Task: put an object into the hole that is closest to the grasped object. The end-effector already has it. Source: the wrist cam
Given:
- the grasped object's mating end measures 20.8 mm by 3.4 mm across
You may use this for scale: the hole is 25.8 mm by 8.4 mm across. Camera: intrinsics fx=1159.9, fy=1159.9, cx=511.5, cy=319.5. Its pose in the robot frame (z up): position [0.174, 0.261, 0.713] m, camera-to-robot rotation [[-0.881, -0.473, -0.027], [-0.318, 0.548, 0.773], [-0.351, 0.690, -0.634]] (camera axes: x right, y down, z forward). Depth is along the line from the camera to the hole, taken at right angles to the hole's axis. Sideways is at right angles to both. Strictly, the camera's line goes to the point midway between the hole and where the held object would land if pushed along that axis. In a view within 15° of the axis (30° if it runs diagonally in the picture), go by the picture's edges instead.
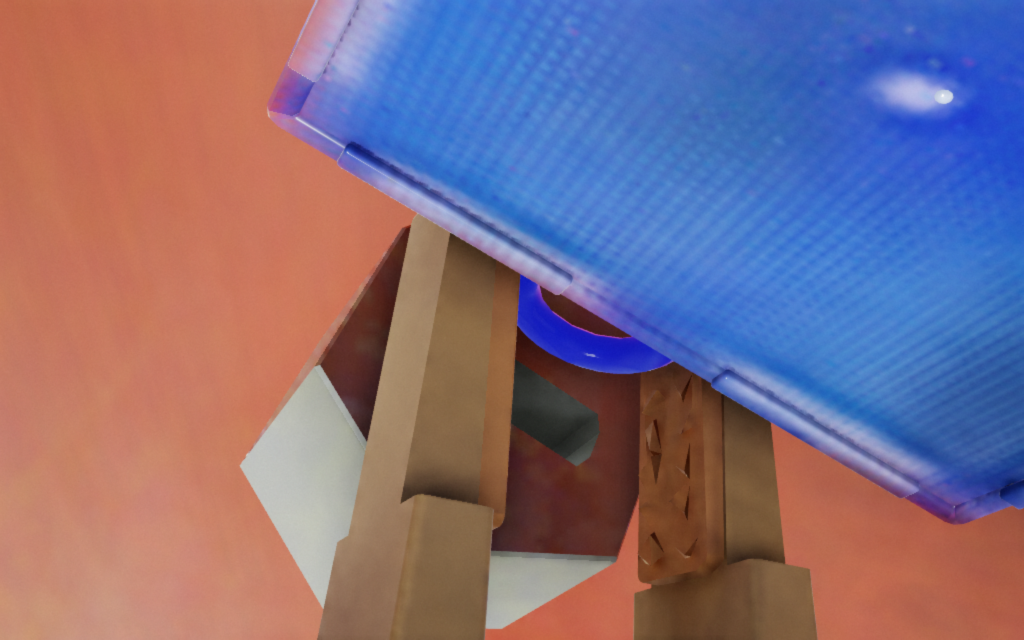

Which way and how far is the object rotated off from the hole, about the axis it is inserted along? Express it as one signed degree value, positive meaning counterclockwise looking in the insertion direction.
+5°
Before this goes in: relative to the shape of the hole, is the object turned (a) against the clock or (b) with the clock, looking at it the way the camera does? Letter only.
a
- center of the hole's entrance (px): (508, 387)
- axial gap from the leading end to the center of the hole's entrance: 13.0 mm
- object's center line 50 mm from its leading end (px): (852, 80)
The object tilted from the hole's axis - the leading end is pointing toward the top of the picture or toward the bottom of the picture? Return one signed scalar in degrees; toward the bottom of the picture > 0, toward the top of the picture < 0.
-1
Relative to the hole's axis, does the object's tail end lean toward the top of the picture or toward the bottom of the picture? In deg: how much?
down, 1°
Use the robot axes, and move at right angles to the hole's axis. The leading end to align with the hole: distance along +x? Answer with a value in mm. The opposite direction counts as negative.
-0.7
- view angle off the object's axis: 38°
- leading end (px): (551, 345)
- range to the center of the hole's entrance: 14.0 cm
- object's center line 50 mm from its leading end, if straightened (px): (859, 58)
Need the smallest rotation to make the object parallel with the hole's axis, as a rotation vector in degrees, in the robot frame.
[3, -1, 0]
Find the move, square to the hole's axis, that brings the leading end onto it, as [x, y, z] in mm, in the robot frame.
[-0.7, 0.1, -1.6]
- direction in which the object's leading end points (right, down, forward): [-0.44, 0.42, 0.79]
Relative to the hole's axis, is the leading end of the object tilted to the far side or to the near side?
far side
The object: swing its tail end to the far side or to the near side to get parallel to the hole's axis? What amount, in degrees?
far side, 3°
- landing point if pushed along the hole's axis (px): (498, 394)
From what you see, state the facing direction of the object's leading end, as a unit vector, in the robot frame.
[0.16, 0.99, -0.06]
